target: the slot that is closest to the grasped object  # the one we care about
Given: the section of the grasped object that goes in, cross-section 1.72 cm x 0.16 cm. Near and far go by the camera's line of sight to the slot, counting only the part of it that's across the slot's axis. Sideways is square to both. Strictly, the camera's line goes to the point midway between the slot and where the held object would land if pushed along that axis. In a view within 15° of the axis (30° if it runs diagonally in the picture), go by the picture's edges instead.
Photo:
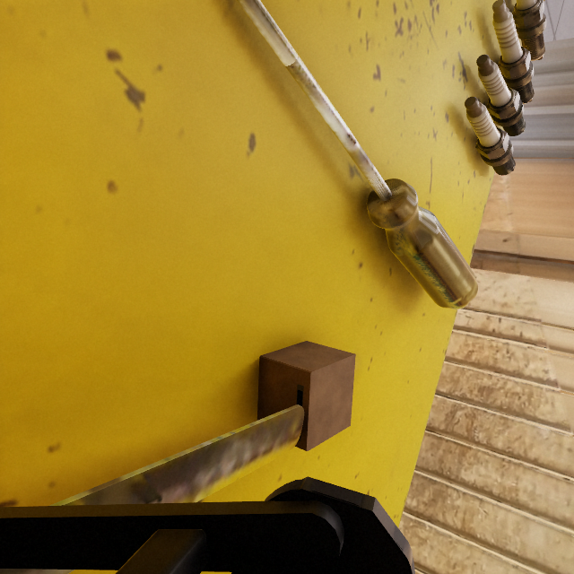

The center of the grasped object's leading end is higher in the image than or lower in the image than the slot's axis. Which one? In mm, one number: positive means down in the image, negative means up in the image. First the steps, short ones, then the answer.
Leading end at (301, 423), slot at (299, 412)
Gap along the axis ≈ 1.1 mm
Pushed straight in, it lands at (302, 422)
Its miss has a component of 10.7 px down in the image
Scale that way ≈ 2.71 px/mm
Offset = 10.7 / 2.71 = 3.9 mm
Answer: 3.9
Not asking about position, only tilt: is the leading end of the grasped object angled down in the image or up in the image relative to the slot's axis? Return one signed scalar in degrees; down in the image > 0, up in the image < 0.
1
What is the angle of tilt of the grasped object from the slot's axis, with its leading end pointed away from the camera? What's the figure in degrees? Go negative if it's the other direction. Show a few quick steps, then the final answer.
Leading end at (301, 423)
50 mm back along its center line: (219, 462)
If it were straight, that would be at (200, 476)
The difference has a component of 20.5 px toward the camera
At about 2.06 px/mm, that's 20.5 / 2.06 = 10.0 mm
Its tail end leans asin(10.0 / 50) = 12° that way, so its leading end points away from the camera
Answer: 12
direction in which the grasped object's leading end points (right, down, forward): [0.50, 0.00, 0.86]
